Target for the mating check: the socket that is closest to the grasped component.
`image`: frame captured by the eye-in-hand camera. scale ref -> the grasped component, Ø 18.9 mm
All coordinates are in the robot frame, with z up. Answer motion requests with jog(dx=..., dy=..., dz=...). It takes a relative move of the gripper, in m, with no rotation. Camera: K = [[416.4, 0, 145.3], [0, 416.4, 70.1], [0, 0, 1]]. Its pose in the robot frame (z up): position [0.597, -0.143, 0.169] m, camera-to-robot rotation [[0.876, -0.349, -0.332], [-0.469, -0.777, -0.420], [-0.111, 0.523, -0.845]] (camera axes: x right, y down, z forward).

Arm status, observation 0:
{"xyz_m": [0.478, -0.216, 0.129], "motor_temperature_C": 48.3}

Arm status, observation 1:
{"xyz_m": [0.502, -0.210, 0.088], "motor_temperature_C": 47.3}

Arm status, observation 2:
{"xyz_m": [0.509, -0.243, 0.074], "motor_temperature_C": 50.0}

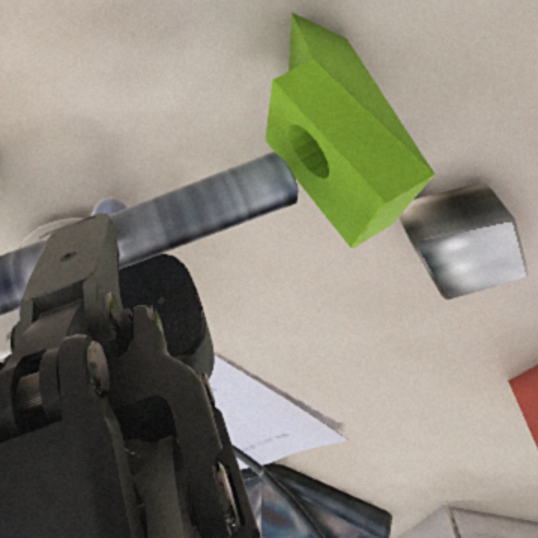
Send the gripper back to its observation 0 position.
jog(dx=-0.031, dy=0.027, dz=0.055)
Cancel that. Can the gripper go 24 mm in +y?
jog(dx=0.000, dy=0.024, dz=0.000)
